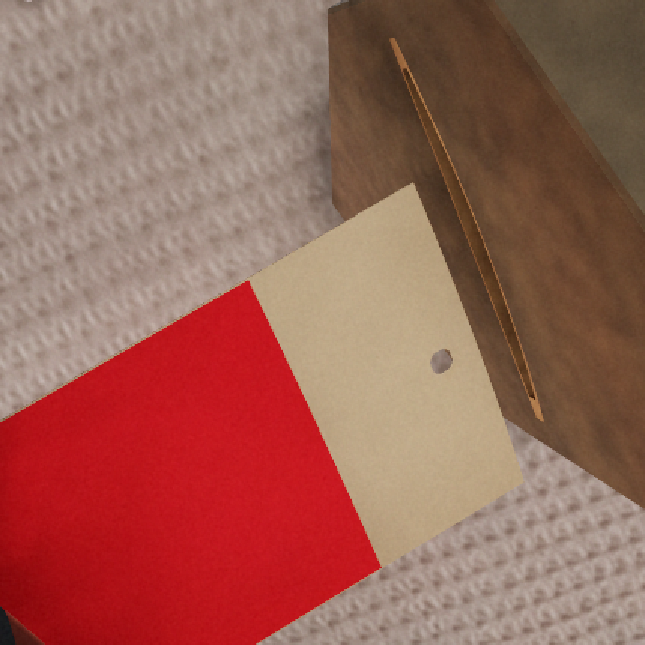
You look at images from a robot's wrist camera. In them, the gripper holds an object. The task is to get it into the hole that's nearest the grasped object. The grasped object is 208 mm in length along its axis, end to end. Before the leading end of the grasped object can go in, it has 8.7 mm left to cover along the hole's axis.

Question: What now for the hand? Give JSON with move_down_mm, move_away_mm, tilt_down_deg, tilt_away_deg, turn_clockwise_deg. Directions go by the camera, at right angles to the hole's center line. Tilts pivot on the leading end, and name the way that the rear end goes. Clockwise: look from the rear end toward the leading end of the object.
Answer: {"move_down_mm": -16.2, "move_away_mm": -2.6, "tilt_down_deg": -2, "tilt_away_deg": 9, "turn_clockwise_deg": 0}
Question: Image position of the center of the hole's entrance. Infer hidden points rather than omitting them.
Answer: (478, 247)
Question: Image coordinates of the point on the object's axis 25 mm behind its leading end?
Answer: (368, 405)
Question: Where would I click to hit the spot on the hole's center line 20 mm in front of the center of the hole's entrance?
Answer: (385, 297)
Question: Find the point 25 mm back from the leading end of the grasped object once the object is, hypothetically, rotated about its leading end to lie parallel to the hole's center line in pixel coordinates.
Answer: (361, 403)
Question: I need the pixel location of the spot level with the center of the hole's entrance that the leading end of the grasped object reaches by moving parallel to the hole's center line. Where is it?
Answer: (515, 320)
